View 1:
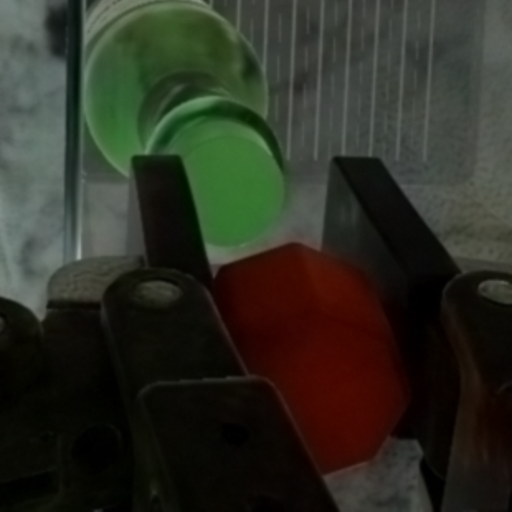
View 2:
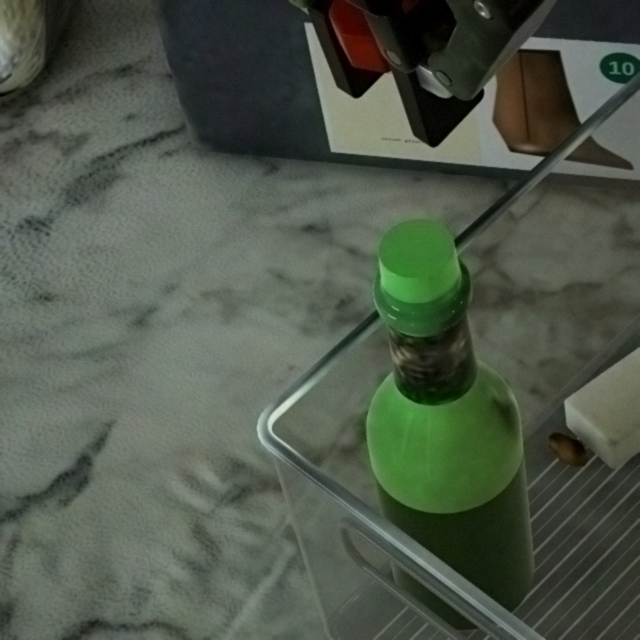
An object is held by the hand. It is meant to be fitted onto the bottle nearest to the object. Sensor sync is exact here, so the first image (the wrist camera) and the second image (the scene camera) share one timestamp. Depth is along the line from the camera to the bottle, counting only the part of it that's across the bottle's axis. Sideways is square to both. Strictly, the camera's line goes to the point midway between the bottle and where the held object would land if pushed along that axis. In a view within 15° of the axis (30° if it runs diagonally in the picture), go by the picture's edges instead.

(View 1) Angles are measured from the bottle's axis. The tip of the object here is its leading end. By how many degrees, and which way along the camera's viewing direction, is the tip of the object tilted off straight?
9° toward the camera
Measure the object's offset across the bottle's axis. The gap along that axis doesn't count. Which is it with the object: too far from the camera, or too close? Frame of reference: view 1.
Too close to the camera, 7.0 mm.
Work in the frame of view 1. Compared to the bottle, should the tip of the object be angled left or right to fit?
Left.
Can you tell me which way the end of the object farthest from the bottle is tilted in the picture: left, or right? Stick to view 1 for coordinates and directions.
Left
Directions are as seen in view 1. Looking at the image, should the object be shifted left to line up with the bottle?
No
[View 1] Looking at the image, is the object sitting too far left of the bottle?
Yes
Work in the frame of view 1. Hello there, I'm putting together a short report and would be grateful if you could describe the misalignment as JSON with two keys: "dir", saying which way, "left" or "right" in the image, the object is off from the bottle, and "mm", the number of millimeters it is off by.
{"dir": "left", "mm": 2.1}
